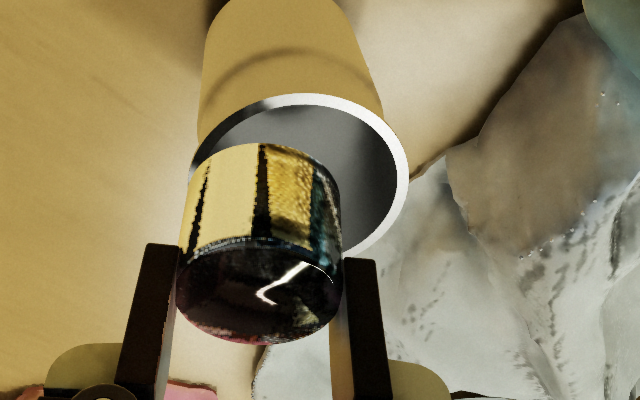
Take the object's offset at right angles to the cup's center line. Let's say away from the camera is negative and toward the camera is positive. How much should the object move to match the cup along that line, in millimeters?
-5.0 mm

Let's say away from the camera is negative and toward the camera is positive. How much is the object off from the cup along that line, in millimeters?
+5.0 mm

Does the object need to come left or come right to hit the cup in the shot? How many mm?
Right, 9.1 mm

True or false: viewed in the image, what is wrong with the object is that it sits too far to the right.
False

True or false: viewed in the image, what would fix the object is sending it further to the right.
True

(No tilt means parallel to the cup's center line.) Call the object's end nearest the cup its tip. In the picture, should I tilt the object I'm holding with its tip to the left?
Yes

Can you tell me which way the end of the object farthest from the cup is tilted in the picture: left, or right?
Left

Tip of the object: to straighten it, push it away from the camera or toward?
Away

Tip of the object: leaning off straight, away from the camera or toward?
Toward

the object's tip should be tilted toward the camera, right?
no
